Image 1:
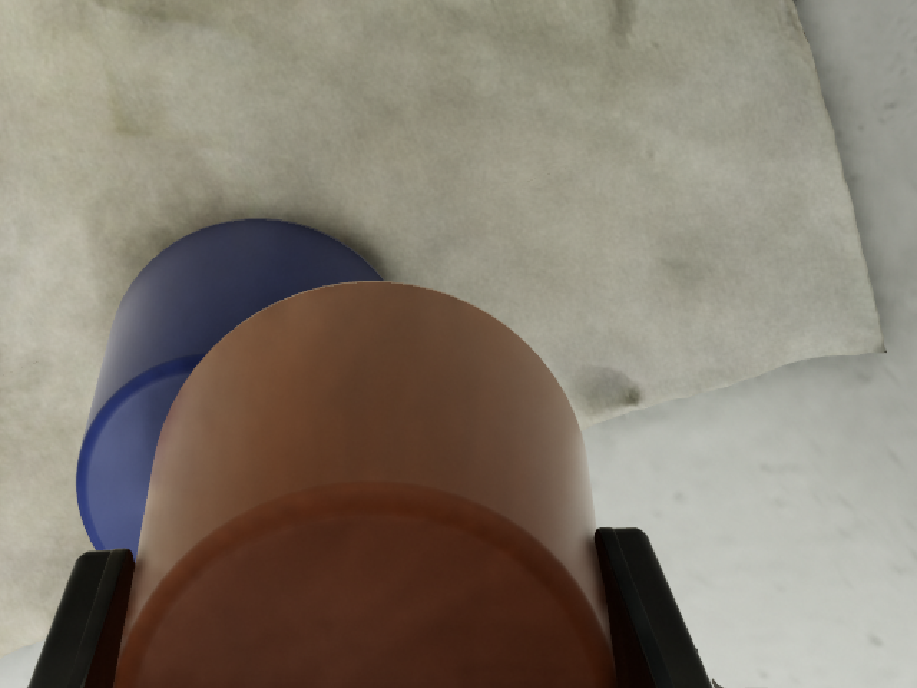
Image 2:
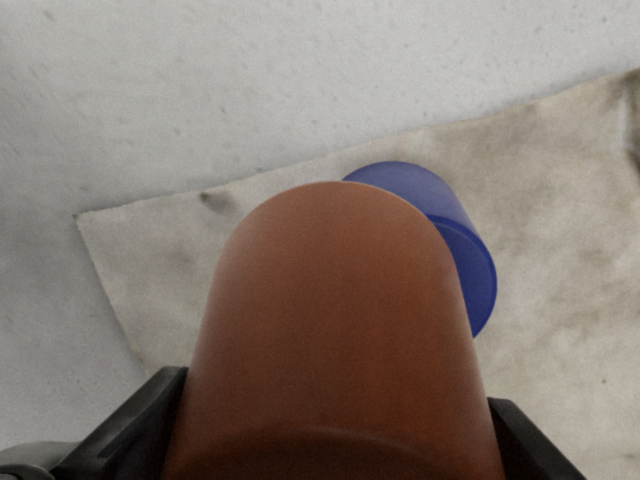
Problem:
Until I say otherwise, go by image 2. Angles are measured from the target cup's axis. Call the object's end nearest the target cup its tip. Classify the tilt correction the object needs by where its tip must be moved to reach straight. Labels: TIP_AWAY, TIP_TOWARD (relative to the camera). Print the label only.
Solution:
TIP_AWAY

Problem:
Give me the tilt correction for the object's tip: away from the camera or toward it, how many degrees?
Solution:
Away from the camera, 6°

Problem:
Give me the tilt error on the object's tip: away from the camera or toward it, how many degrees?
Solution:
Toward the camera, 6°

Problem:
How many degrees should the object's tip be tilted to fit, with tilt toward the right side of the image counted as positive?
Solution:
-2°

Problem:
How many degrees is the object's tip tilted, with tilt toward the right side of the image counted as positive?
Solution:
2°

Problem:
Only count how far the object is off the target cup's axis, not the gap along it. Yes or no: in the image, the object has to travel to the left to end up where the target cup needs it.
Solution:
No

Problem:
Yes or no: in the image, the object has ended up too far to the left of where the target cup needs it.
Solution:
Yes

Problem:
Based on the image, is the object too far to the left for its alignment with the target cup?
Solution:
Yes

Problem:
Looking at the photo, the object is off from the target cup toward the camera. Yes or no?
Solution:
Yes

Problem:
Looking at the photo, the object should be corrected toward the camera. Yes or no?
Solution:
No
